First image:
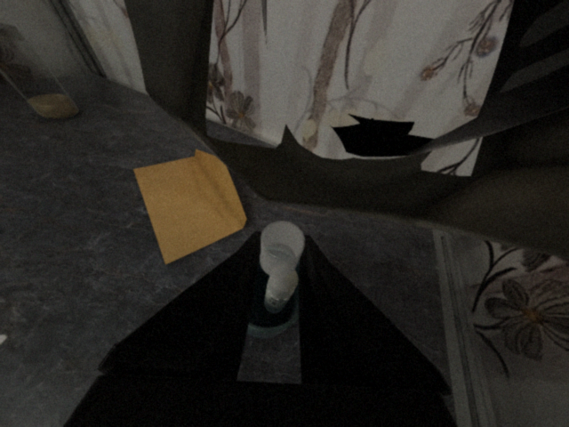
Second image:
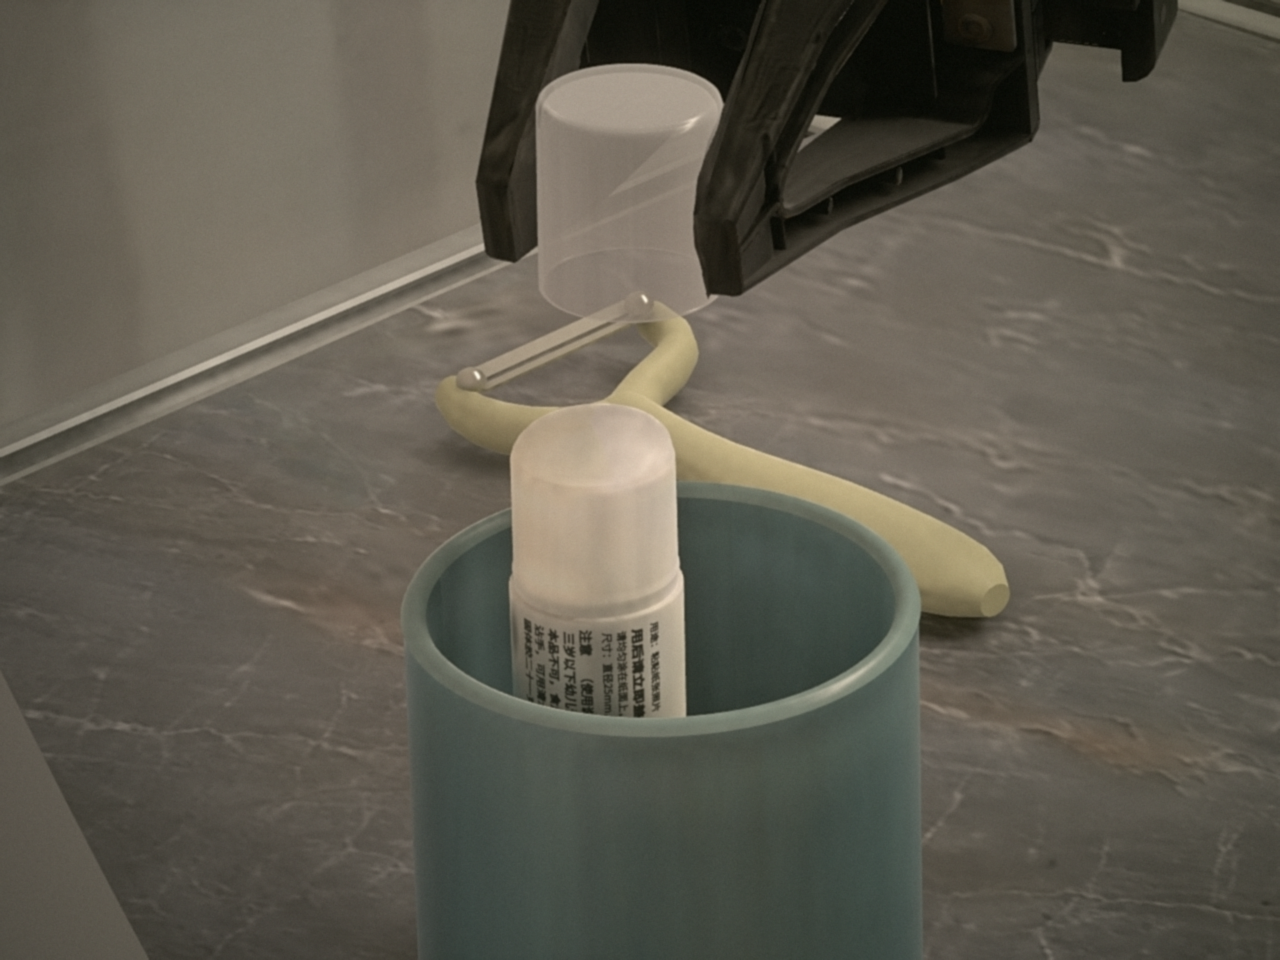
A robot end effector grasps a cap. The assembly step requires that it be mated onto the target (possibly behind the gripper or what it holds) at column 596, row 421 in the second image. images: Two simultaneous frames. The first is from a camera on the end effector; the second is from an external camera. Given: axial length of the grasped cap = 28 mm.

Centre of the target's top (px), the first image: (284, 278)
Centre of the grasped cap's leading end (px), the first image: (278, 258)
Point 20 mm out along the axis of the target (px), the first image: (288, 268)
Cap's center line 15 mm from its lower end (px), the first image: (280, 248)
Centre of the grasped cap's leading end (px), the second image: (631, 284)
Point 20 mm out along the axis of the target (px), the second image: (592, 292)
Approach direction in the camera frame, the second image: [0.03, 0.89, 0.46]
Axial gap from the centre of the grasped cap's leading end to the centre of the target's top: 24.1 mm
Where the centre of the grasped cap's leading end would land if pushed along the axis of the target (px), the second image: (636, 440)
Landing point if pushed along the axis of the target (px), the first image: (275, 271)

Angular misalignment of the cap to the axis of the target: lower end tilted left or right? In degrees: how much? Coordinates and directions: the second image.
1.0° left

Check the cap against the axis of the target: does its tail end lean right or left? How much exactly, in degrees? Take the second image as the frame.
1.0° right

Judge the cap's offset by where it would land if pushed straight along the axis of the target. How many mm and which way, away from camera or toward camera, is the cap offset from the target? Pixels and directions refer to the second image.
6.6 mm toward the camera.

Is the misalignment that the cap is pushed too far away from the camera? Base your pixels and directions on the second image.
No

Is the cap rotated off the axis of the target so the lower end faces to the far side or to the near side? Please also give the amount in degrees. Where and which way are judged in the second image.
0.3° to the near side
